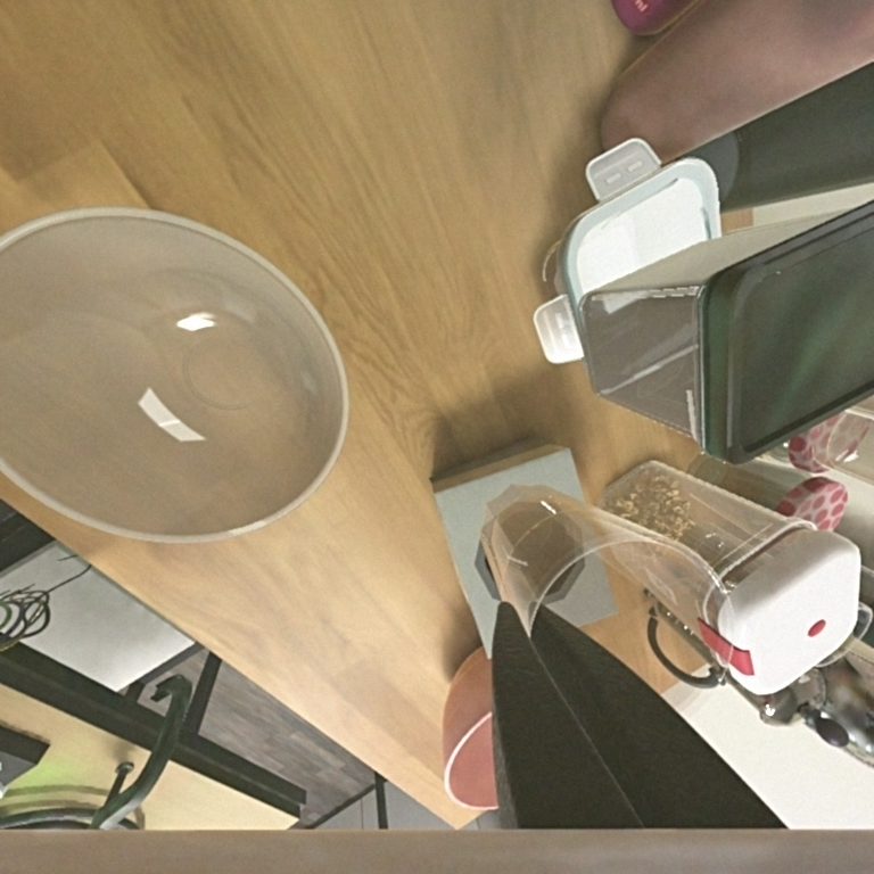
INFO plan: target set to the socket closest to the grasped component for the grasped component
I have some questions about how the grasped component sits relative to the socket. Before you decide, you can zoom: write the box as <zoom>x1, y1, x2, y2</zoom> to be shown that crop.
<zoom>340, 400, 660, 720</zoom>
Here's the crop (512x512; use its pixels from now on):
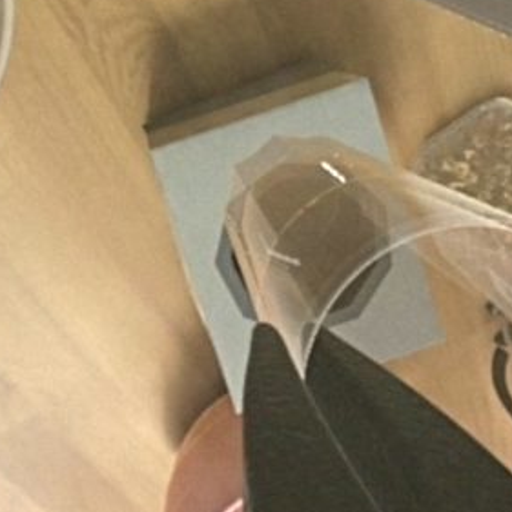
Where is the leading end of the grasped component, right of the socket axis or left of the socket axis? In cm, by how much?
0.92 cm left
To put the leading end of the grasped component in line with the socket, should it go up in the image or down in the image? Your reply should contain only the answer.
down
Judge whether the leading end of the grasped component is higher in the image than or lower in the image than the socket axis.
higher
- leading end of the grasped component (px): [292, 201]
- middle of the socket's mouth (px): [305, 249]
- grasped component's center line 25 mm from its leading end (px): [310, 219]
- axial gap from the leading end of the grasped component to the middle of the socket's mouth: 0.79 cm
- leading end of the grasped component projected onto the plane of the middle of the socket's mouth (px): [287, 195]
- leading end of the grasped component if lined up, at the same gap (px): [310, 255]
